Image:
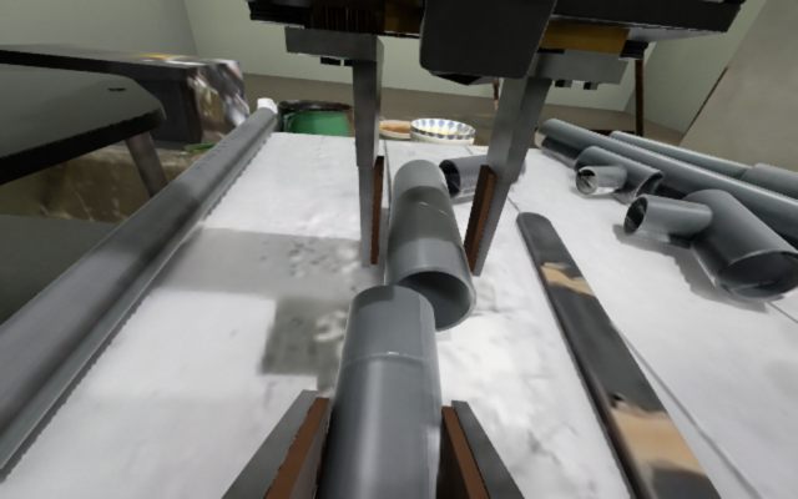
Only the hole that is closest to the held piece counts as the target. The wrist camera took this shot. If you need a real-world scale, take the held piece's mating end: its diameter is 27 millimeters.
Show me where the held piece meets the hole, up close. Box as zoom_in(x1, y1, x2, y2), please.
zoom_in(160, 79, 580, 499)
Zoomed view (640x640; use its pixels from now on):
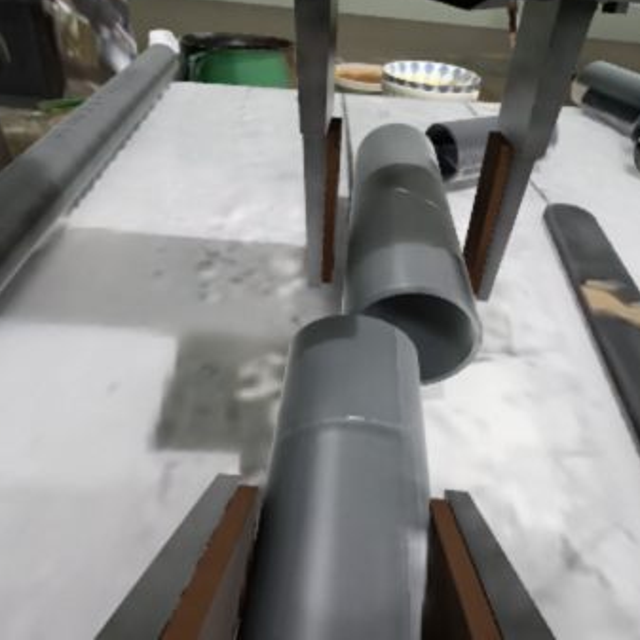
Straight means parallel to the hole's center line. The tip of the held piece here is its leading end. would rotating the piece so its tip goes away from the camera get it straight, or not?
yes
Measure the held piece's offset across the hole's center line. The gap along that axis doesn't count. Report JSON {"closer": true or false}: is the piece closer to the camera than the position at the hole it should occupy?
{"closer": true}
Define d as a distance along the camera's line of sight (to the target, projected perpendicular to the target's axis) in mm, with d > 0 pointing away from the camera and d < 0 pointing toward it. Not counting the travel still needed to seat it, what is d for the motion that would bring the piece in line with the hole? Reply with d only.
4.9
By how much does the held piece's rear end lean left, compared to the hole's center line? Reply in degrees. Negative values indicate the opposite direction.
1
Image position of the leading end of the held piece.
(353, 359)
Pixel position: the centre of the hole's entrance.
(410, 339)
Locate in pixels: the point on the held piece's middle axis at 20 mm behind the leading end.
(346, 451)
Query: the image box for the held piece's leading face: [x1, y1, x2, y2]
[288, 314, 417, 396]
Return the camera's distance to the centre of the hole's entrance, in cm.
10.7 cm
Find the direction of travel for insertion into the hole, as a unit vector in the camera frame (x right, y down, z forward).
[0.02, -0.60, 0.80]
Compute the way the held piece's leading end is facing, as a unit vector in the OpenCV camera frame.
[0.04, -0.64, 0.77]
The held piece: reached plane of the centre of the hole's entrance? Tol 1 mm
no
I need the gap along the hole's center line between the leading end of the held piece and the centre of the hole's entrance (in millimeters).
9.9
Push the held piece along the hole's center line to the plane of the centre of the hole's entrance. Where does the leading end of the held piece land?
(355, 325)
